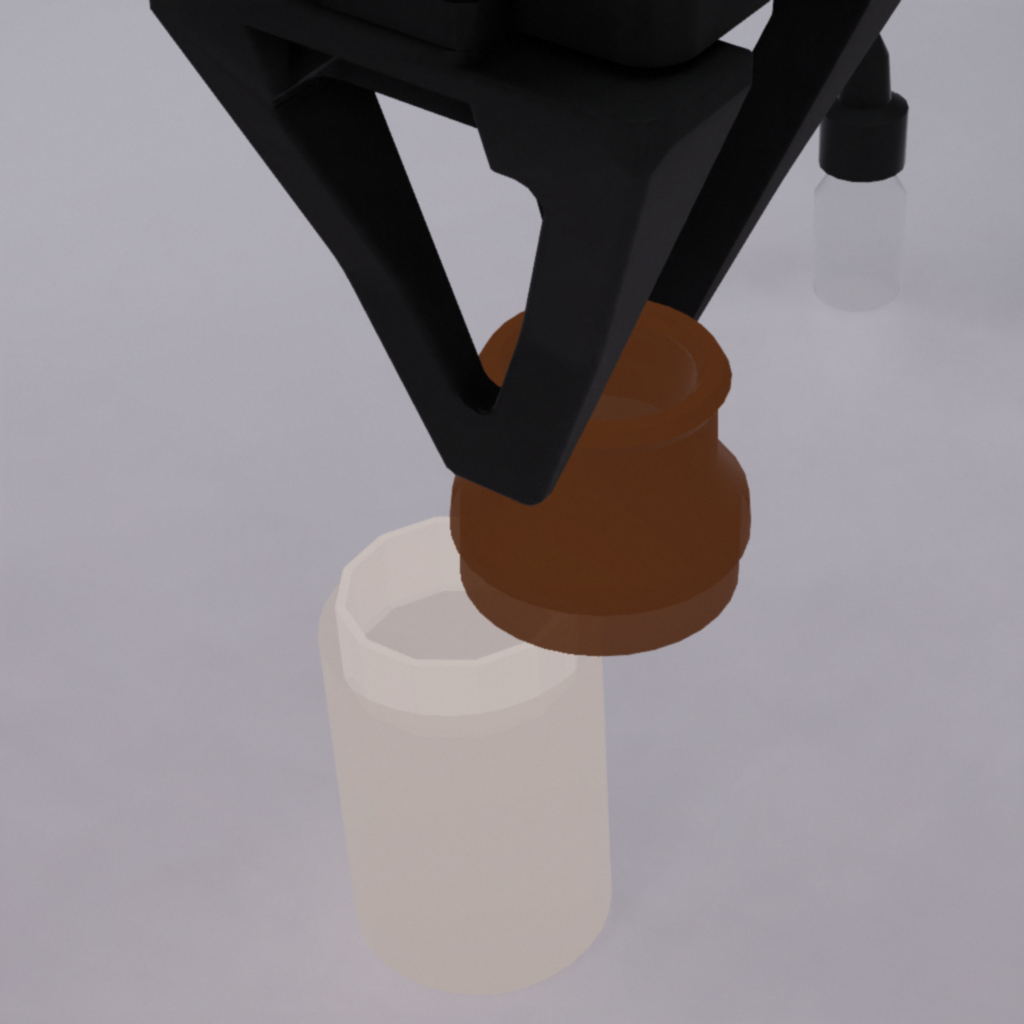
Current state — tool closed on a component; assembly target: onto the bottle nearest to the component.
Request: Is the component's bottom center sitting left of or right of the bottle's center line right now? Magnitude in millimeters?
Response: 20.3 mm right
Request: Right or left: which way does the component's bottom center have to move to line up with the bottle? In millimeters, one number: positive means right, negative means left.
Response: -20.3
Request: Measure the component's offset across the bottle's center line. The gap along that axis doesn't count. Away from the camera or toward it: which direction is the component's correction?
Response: Away from the camera.
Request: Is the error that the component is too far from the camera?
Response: No
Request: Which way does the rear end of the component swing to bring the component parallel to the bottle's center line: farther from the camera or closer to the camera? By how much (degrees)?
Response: 0.8 degrees farther
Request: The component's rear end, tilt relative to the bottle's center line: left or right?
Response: right
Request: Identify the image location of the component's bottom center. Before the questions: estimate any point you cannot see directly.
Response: [599, 563]
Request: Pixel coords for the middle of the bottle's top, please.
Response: [456, 588]
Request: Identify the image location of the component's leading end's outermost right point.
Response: [738, 559]
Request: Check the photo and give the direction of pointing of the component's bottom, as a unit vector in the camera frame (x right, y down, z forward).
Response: [0.01, 0.79, 0.61]
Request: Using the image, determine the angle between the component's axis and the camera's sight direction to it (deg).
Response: 50.8
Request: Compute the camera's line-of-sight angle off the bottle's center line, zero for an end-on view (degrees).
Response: 51.1
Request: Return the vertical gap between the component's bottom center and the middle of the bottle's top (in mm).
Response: 9.3
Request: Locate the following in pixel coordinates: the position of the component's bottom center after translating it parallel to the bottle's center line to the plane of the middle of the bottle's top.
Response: [601, 615]
